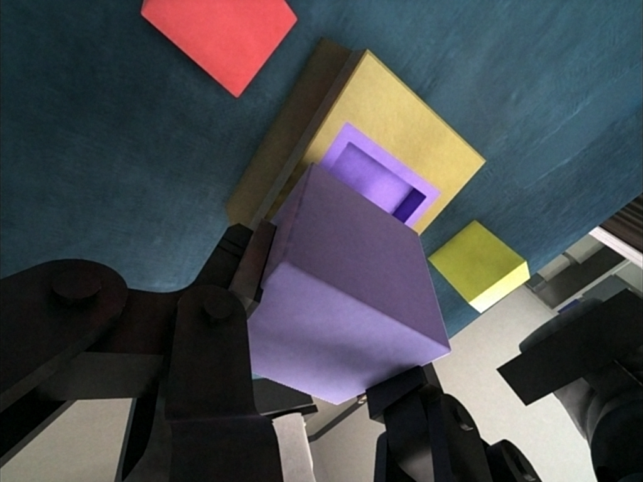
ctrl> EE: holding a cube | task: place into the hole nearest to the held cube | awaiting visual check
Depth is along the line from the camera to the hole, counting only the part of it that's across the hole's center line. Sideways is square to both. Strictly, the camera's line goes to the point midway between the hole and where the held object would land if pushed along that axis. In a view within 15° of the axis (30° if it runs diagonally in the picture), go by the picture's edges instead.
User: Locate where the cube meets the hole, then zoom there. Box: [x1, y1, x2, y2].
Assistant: [90, 40, 490, 440]
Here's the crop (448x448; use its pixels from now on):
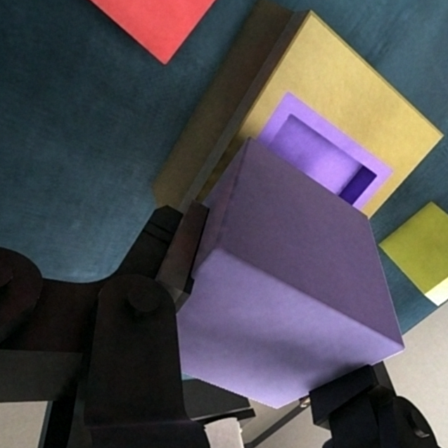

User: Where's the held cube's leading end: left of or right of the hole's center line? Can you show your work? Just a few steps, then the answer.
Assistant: Leading end at [269, 224], hole at [300, 195]
Gap along the axis ≈ 20.1 mm
Pushed straight in, it lands at [258, 199]
Its miss has a component of 38.4 px left
Scale that way ≈ 2.32 px/mm
Offset = 38.4 / 2.32 = 16.6 mm
Answer: left

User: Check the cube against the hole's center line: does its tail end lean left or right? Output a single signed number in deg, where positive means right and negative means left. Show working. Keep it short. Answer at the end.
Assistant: Leading end at [269, 224]
50 mm back along its center line: [254, 351]
If it were straight, that would be at [315, 335]
The difference has a component of 61.7 px left
At about 4.03 px/mm, that's 61.7 / 4.03 = 15.3 mm
Its tail end leans asin(15.3 / 50) = 18° that way, so its leading end points right
Answer: -18

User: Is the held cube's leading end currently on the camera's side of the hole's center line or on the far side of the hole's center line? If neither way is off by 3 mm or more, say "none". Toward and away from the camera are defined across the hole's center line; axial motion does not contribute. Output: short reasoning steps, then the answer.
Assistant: Leading end at [269, 224], hole at [300, 195]
Gap along the axis ≈ 20.1 mm
Pushed straight in, it lands at [258, 199]
Its miss has a component of 16.7 px towards the camera
Scale that way ≈ 1.97 px/mm
Offset = 16.7 / 1.97 = 8.5 mm
Answer: camera's side

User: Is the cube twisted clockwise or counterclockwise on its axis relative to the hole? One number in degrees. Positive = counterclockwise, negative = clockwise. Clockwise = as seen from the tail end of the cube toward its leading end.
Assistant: +1

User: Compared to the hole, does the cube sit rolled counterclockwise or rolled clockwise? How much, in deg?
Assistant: counterclockwise, 1°
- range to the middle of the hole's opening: 13.6 cm
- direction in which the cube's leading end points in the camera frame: [0.10, -0.63, 0.77]
